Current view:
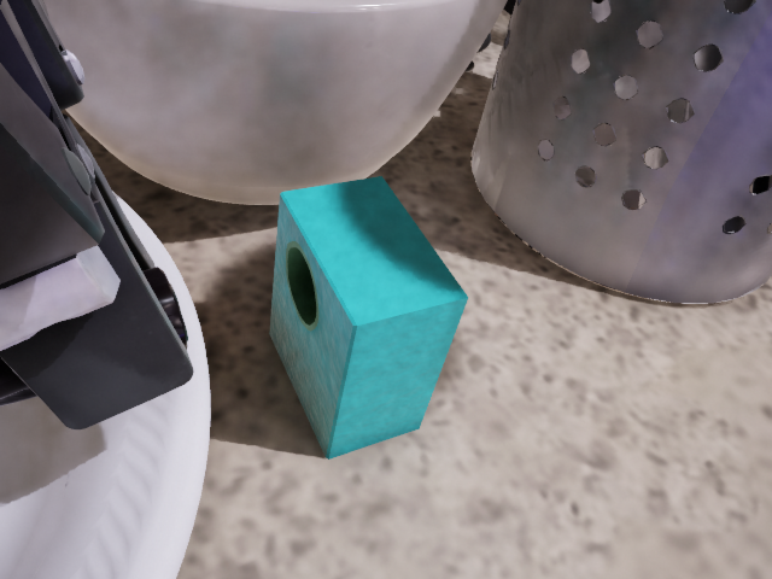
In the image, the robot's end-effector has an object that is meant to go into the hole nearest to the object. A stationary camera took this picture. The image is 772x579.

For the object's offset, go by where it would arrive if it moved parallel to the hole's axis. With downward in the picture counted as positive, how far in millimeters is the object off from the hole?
-1 mm

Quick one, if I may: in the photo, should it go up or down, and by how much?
Down, 1 mm

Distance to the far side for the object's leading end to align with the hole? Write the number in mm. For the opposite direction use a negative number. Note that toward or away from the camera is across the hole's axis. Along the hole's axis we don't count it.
14

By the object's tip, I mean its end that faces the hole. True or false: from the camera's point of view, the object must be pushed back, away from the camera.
True

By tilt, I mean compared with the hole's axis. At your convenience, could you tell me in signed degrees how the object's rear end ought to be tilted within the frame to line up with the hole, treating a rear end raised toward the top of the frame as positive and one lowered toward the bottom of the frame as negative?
+3°

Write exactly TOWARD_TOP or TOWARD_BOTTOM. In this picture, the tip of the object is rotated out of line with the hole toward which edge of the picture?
TOWARD_TOP

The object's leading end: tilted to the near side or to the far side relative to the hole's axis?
Near side

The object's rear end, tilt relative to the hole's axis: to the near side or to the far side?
Far side

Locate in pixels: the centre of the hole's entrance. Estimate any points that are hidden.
(301, 286)

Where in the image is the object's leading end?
(178, 308)

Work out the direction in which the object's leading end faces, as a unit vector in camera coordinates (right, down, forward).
[0.90, -0.26, 0.35]

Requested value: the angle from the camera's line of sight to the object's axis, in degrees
86

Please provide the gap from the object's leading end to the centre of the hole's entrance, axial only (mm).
28

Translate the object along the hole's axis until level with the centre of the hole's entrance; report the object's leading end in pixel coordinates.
(320, 277)

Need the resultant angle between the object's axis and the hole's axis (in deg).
5
